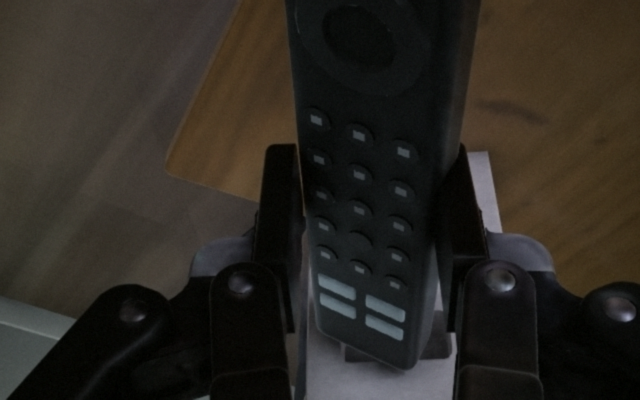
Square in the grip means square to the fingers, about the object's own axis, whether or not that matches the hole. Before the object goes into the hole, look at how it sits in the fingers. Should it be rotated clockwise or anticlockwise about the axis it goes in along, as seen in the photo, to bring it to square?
It should be rotated anticlockwise.
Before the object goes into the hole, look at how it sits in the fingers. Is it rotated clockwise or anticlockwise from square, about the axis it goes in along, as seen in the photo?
It's rotated clockwise from square.
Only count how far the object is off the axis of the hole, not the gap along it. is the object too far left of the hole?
yes
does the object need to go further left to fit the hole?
no
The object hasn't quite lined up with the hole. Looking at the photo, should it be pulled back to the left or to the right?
It should be pulled back to the right.
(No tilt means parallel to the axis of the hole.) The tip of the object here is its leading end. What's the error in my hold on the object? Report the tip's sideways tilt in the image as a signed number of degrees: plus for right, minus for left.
-4°
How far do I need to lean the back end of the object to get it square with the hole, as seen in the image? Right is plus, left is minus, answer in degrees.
-4°
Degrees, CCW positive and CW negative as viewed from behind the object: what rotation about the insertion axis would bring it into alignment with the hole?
28°
